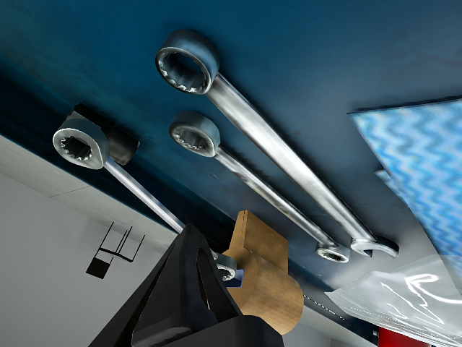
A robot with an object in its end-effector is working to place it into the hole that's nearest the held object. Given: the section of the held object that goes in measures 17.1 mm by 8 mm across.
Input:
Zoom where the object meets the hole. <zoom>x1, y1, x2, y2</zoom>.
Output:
<zoom>190, 230, 290, 330</zoom>
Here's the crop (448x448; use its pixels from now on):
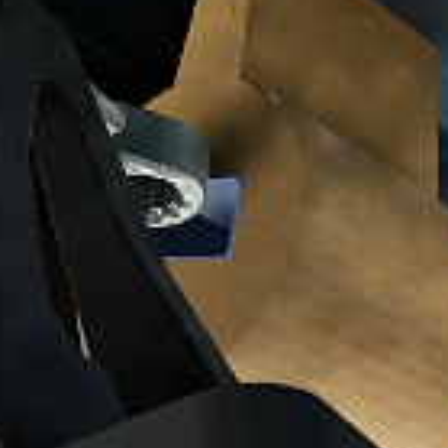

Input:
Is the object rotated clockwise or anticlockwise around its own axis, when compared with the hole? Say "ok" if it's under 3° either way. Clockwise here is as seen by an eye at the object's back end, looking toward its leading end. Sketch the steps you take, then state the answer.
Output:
Across its leading end, its midline runs from (150, 207) to (208, 191)
Matched to the hole, that would run from (152, 199) to (206, 199)
So it's rolled about 14° anticlockwise
=> Anticlockwise

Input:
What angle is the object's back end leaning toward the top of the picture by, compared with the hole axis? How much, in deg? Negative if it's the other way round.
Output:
9

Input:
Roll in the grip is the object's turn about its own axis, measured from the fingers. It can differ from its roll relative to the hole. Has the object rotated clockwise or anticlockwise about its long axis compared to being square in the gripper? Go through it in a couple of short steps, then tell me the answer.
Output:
Across its leading end, its midline runs from (150, 207) to (208, 191)
Square in the fingers, that would run from (150, 212) to (207, 186)
So it's rolled about 10° clockwise
=> Clockwise
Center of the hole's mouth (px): (179, 218)
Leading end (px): (179, 199)
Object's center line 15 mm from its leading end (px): (119, 147)
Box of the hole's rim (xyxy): [121, 177, 239, 257]
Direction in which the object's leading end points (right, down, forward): [0.54, 0.65, 0.54]
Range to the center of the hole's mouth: 19.9 cm
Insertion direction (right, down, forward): [0.64, 0.53, 0.56]
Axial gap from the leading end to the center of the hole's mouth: 2.3 mm
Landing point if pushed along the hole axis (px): (189, 205)
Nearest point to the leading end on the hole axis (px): (169, 212)
